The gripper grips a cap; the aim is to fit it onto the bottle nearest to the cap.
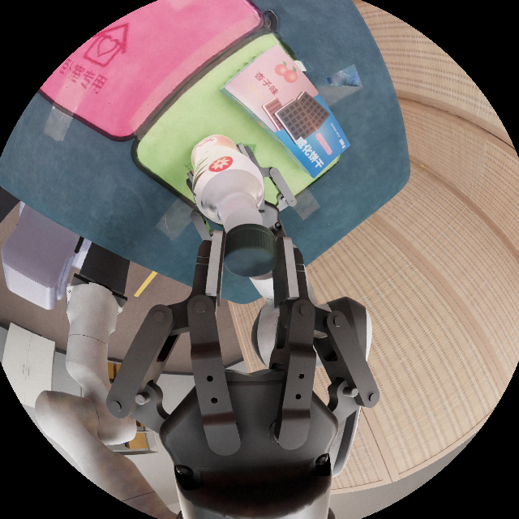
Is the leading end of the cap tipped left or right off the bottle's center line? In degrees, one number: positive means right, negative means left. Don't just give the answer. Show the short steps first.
Leading end at (249, 241)
10 mm back along its center line: (250, 254)
If it were straight, that would be at (254, 252)
The difference has a component of 4.9 px left
At about 1.7 px/mm, that's 4.9 / 1.7 = 2.9 mm
Its rear end leans asin(2.9 / 10) = 17° that way, so its leading end points right
Final answer: +17

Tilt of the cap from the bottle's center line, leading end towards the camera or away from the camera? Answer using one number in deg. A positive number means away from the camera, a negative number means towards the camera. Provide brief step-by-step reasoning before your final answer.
Leading end at (249, 241)
10 mm back along its center line: (250, 254)
If it were straight, that would be at (254, 252)
The difference has a component of 0.7 px away from the camera
At about 1.15 px/mm, that's 0.7 / 1.15 = 0.6 mm
Its rear end leans asin(0.6 / 10) = 3° that way, so its leading end points towards the camera
Final answer: -3

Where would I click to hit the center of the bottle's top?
(243, 224)

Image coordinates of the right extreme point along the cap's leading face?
(275, 236)

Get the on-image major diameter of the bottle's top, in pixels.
39 px

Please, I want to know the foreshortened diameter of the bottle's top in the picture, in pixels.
30 px

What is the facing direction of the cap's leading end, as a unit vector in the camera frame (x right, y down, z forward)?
[-0.04, -0.82, 0.57]

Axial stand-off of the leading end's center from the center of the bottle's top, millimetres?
17.1 mm

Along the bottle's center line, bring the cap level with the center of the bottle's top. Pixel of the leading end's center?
(243, 225)
